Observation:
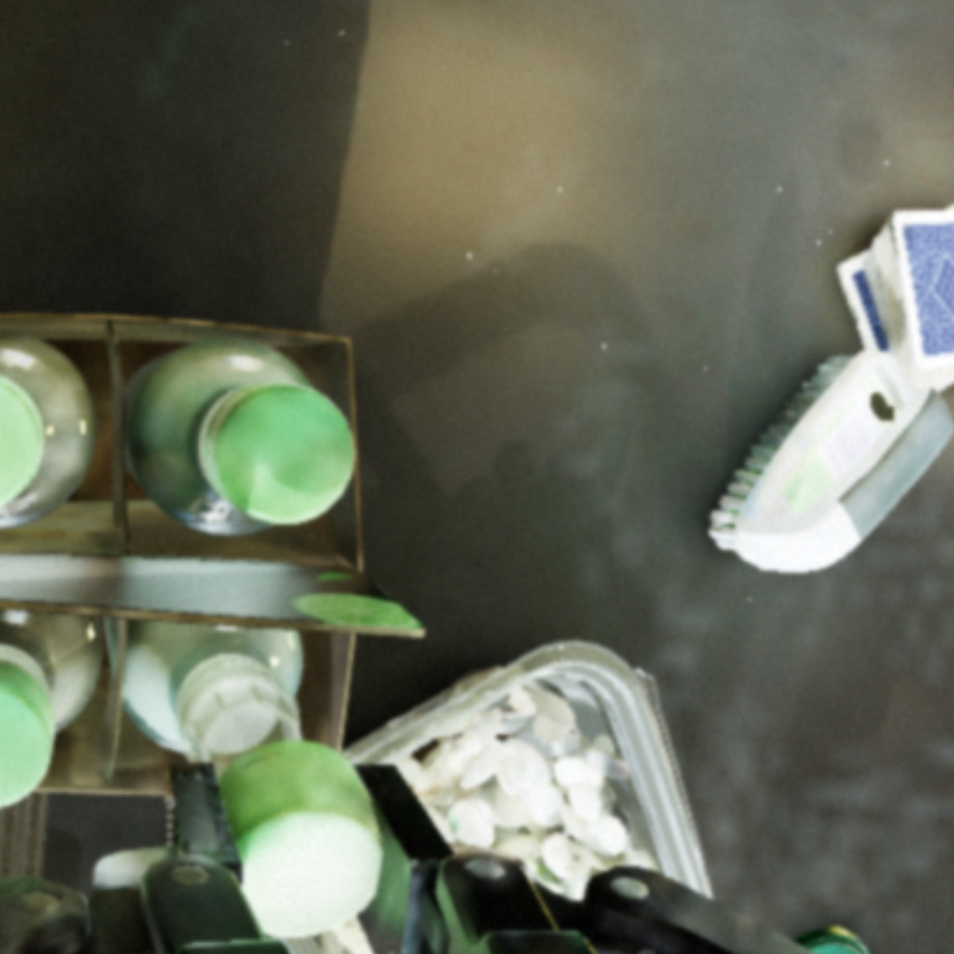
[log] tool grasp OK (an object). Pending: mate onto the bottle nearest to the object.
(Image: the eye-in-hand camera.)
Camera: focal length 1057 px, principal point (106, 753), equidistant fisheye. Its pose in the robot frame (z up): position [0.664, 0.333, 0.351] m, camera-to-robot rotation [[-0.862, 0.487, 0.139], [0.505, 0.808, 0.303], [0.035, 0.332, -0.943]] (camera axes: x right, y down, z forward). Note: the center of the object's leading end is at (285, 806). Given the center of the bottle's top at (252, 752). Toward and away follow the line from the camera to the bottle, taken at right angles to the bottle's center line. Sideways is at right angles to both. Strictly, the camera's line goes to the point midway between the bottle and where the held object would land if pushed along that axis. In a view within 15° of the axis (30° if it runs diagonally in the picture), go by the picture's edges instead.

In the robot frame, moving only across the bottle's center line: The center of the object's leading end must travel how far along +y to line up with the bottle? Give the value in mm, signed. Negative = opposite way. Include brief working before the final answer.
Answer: Move right ≈ -0.9 mm, along [-1.00, 0.04, 0.00]
Move farther from the camera ≈ 3.0 mm, along [0.04, 1.00, 0.00]
y: -0.9 × 0.04 + 3.0 × 1.0 = 3.0 mm
Final answer: +3.0
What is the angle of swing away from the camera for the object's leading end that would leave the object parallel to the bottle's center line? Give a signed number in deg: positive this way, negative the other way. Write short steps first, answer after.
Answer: Leading end at (285, 806)
10 mm back along its center line: (295, 845)
If it were straight, that would be at (298, 831)
The difference has a component of 11.9 px farther from the camera
At about 5.91 px/mm, that's 11.9 / 5.91 = 2.0 mm
Its tail end leans asin(2.0 / 10) = 12° that way, so its leading end points closer to the camera
Final answer: +12
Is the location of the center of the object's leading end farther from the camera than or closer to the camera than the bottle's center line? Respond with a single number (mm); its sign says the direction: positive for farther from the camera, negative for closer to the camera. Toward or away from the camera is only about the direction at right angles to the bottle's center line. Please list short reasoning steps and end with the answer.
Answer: Leading end at (285, 806), bottle at (252, 752)
Gap along the axis ≈ 34.5 mm
Pushed straight on, it lands at (250, 736)
Its miss has a component of 14.6 px closer to the camera
Scale that way ≈ 4.93 px/mm
Offset = 14.6 / 4.93 = 3.0 mm
Final answer: -3.0
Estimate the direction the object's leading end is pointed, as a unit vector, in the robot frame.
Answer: [-0.13, -0.20, -0.97]
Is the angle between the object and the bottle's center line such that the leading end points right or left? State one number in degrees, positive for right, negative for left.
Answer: +7
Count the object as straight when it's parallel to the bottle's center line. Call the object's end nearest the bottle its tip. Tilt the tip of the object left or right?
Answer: Left
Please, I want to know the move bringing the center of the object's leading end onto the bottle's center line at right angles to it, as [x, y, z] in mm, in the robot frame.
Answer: [1.0, 2.9, 0.0]
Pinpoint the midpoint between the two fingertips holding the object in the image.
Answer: (277, 819)
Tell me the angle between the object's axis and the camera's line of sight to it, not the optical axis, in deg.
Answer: 37
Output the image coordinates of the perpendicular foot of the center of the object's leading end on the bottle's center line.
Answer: (288, 823)
